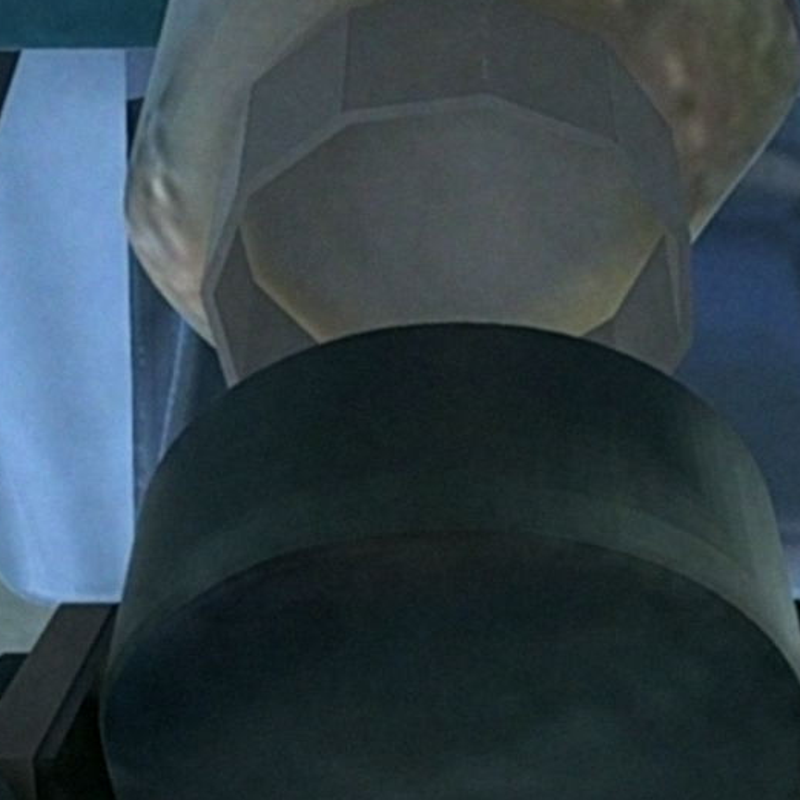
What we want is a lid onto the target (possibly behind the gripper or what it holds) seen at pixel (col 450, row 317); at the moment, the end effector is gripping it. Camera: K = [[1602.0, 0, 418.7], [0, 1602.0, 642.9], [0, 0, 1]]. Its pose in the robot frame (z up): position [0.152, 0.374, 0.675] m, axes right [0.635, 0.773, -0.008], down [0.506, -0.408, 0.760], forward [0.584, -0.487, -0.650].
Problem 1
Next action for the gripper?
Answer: It's lined up and straight, so guide it straight on.

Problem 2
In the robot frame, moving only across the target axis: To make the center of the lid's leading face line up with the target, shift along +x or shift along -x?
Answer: -x

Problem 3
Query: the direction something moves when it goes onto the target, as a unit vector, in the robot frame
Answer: [0.00, 0.00, -1.00]

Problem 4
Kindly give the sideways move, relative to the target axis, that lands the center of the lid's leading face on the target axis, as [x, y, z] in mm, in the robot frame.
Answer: [-0.7, 0.1, 0.0]

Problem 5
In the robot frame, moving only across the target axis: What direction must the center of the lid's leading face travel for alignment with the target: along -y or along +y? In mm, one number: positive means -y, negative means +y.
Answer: -0.1

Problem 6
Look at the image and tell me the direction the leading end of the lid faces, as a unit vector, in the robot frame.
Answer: [0.00, -0.01, -1.00]
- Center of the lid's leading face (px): (455, 573)
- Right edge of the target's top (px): (697, 314)
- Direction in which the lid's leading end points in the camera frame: [0.00, -0.76, 0.65]
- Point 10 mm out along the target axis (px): (450, 376)
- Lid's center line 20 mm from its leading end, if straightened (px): (457, 740)
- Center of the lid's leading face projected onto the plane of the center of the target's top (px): (453, 322)
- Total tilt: 0°
